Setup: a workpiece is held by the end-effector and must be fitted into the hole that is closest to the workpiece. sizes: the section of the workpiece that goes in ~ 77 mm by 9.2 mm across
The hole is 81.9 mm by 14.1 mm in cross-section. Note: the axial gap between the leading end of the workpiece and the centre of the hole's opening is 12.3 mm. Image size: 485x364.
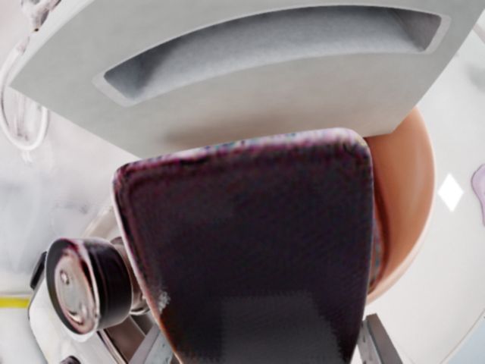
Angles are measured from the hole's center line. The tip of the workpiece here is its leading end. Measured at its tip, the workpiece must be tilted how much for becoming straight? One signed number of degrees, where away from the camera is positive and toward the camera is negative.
+23°
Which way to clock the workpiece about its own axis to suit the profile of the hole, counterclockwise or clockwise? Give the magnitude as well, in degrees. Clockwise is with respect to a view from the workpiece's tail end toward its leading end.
Counterclockwise, 3°
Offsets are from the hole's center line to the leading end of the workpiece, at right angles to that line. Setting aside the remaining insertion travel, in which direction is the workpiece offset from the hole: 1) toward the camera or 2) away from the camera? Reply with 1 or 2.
2
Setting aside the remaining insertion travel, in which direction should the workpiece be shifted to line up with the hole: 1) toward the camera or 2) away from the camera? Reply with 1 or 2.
1
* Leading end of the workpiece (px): (222, 143)
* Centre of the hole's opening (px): (284, 36)
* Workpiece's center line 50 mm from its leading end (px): (251, 299)
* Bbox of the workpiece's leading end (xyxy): [112, 124, 354, 166]
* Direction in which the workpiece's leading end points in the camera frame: [-0.16, -0.98, -0.15]
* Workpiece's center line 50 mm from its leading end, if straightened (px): (246, 335)
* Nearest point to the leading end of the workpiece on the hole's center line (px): (300, 79)
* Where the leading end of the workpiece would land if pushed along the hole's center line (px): (219, 105)
